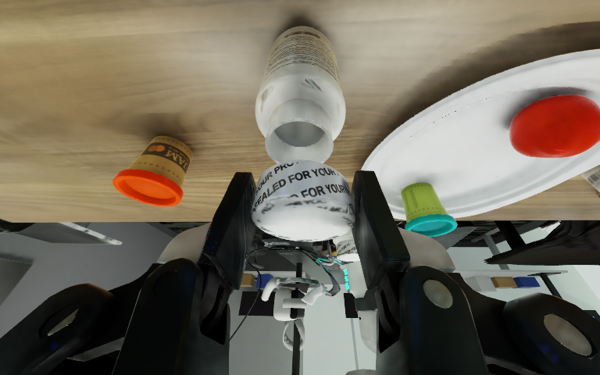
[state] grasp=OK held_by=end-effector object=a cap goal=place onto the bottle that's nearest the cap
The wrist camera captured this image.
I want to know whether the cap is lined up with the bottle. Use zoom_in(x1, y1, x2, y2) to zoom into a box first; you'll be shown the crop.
zoom_in(200, 80, 400, 280)
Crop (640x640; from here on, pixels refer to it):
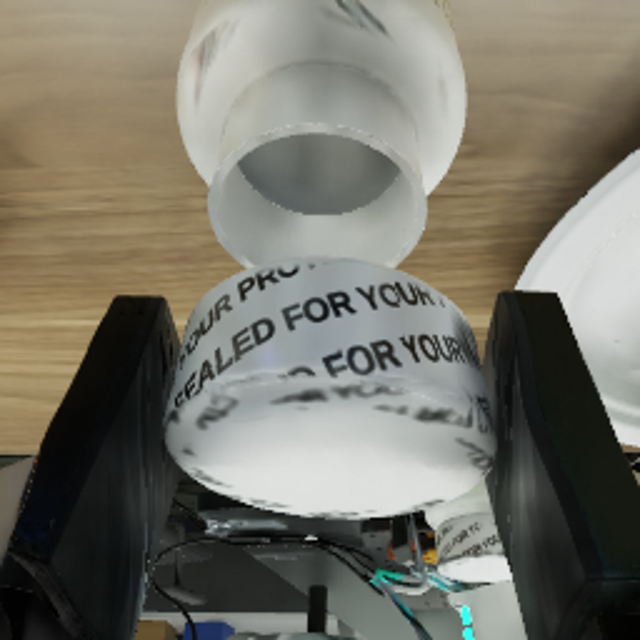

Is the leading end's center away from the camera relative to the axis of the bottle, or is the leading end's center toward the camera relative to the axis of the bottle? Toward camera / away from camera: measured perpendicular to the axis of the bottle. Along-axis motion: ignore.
Away

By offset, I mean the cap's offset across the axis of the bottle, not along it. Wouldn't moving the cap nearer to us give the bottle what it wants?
Yes

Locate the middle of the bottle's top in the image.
x=316, y=219

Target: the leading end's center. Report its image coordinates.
x=330, y=349

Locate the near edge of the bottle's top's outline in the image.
x=317, y=123

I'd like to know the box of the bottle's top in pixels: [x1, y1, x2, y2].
[206, 124, 427, 290]

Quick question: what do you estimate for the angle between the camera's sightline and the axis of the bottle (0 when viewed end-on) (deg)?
44°

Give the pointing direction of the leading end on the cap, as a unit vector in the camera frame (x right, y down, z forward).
[0.04, -0.81, 0.59]

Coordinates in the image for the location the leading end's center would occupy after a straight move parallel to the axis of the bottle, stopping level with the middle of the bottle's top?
x=331, y=254

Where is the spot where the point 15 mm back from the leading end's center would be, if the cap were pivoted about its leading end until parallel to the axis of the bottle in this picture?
x=328, y=453

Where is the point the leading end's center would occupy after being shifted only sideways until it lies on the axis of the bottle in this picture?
x=313, y=318
